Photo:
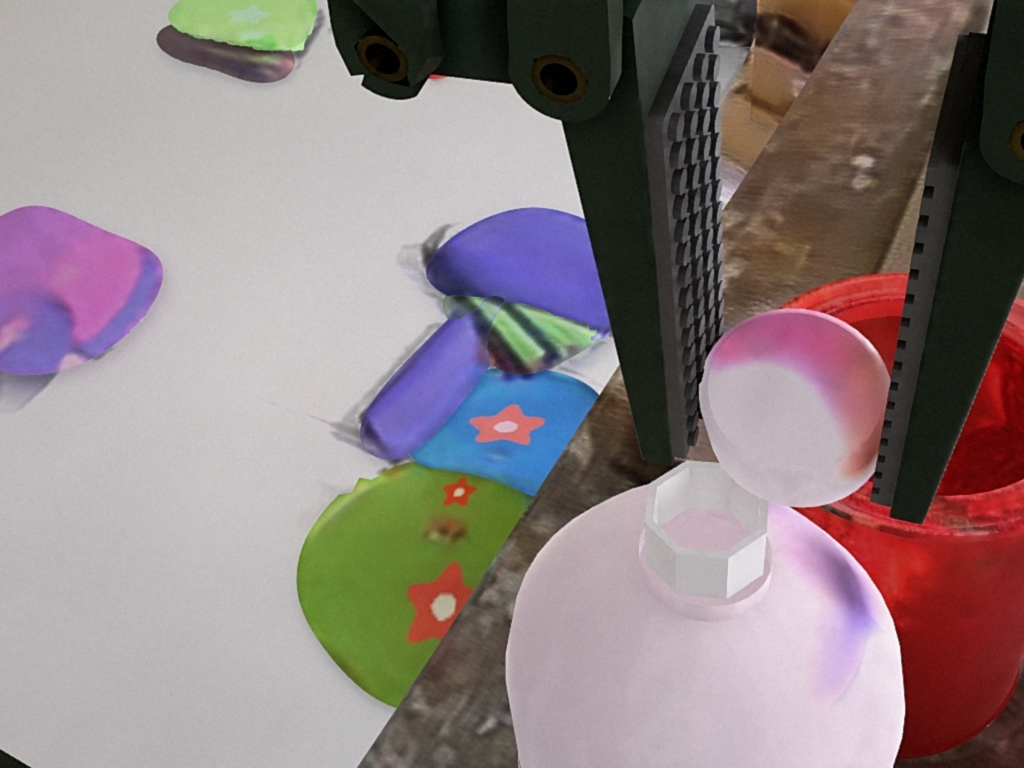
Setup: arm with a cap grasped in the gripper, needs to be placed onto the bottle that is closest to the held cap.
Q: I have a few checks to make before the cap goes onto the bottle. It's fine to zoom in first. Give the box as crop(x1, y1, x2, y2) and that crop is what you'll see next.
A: crop(484, 200, 1024, 740)
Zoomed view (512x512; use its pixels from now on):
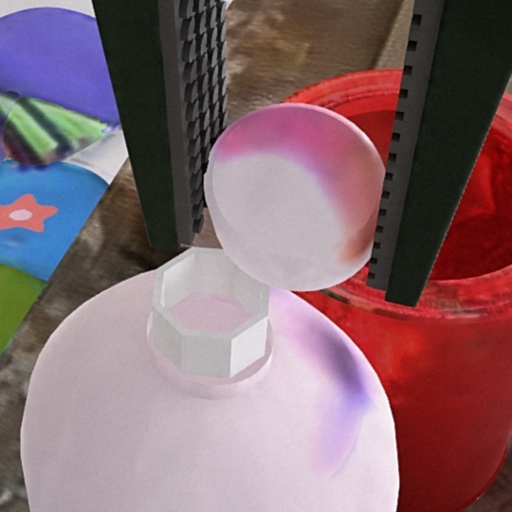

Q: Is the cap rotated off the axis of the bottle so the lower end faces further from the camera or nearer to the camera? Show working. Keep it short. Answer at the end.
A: If it were straight, the cap would be seen about 43° from end-on
It's seen about 17° from end-on
Its upper end leans 43 - 17 = 26° nearer to the camera, so its lower end points further from the camera
Answer: further

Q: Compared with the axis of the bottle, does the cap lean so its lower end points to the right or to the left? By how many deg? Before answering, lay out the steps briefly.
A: Lower end at [295, 211]
10 mm back along its center line: [293, 192]
If it were straight, that would be at [300, 168]
The difference has a component of 5.4 px to the left
At about 6.58 px/mm, that's 5.4 / 6.58 = 0.8 mm
Its upper end leans asin(0.8 / 10) = 5° that way, so its lower end points to the right
Answer: 5 deg right

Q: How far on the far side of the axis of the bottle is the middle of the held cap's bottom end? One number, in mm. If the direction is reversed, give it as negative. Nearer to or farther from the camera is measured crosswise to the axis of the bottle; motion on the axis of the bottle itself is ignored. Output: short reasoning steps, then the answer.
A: Lower end at [295, 211], bottle at [211, 291]
Gap along the axis ≈ 26.7 mm
Pushed straight on, it lands at [284, 310]
Its miss has a component of 12.2 px nearer to the camera
Scale that way ≈ 4.32 px/mm
Offset = 12.2 / 4.32 = 2.8 mm
Answer: -2.8
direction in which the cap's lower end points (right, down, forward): [0.25, 0.32, 0.91]
